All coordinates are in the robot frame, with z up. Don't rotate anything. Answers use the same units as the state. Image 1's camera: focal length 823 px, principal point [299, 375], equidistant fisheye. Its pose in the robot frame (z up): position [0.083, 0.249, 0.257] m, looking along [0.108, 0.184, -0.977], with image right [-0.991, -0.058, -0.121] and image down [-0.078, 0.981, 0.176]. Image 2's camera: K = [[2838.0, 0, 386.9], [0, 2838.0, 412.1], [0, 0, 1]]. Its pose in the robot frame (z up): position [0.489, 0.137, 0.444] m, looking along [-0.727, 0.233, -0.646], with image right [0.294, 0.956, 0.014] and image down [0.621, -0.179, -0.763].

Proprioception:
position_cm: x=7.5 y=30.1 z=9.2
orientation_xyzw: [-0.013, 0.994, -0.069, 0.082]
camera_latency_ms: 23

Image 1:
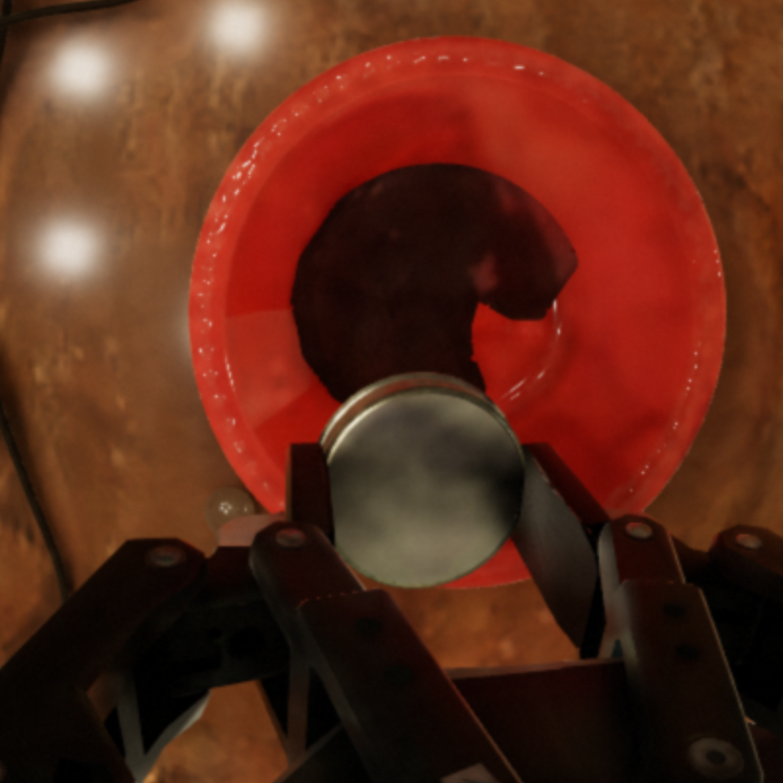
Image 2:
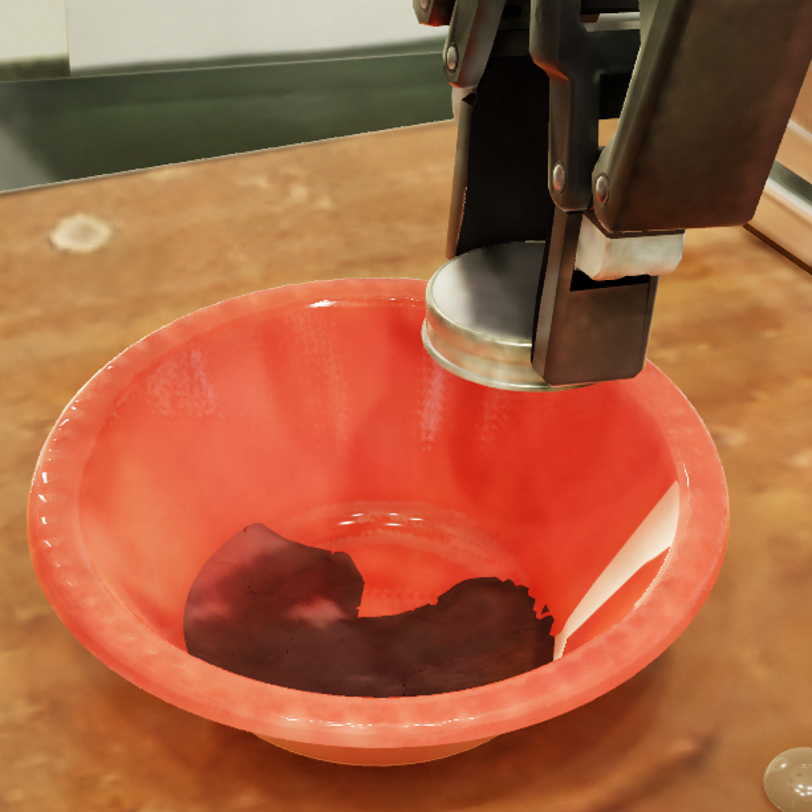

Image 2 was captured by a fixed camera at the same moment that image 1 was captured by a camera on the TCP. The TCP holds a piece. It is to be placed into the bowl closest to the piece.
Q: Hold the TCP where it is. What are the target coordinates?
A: x=7.5 y=30.1 z=9.2
